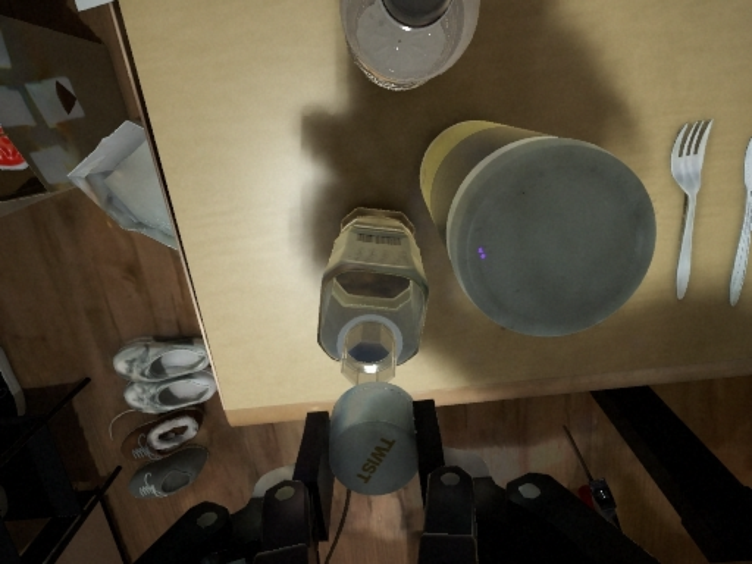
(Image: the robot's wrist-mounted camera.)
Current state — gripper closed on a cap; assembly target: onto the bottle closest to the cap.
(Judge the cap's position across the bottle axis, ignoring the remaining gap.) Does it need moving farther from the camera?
Yes.
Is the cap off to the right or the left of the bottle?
It's off to the right.
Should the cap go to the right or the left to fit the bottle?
It should go to the left.
